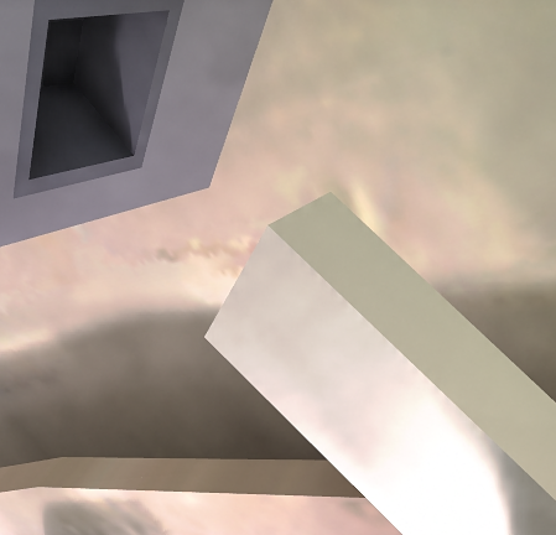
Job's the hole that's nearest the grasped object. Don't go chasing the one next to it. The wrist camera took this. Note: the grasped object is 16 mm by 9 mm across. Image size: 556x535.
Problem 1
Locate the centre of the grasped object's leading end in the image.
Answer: [266, 265]
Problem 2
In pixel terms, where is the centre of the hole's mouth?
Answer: [97, 97]
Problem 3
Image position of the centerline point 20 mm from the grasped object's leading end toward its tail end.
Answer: [423, 417]
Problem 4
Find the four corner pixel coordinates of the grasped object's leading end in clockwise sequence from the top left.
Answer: [267, 225], [330, 191], [265, 297], [204, 337]
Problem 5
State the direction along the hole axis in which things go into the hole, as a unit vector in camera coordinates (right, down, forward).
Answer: [-0.65, -0.70, 0.27]
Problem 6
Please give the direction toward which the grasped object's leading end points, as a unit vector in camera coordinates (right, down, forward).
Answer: [-0.73, -0.68, 0.11]
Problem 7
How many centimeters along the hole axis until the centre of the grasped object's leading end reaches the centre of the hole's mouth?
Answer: 2.32 cm
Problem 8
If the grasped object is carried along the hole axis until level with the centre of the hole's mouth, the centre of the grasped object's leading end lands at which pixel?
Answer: [128, 103]
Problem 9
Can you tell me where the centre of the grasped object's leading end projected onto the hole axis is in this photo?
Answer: [239, 267]
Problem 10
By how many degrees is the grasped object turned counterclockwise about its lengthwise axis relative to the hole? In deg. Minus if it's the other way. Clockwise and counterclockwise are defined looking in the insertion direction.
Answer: -4
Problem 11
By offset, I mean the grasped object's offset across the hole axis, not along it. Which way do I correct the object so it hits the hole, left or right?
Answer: left
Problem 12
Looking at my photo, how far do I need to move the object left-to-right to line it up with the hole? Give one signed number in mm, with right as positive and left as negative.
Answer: -1.9 mm
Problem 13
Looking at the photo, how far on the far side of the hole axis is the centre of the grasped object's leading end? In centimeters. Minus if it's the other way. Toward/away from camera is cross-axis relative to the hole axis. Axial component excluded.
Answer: 0.34
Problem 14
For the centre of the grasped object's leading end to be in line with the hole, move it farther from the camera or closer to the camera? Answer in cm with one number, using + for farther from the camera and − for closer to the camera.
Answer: -0.34
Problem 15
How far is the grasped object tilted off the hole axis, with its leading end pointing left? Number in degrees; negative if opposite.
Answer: 6
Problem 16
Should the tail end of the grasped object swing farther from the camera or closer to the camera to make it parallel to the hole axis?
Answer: closer
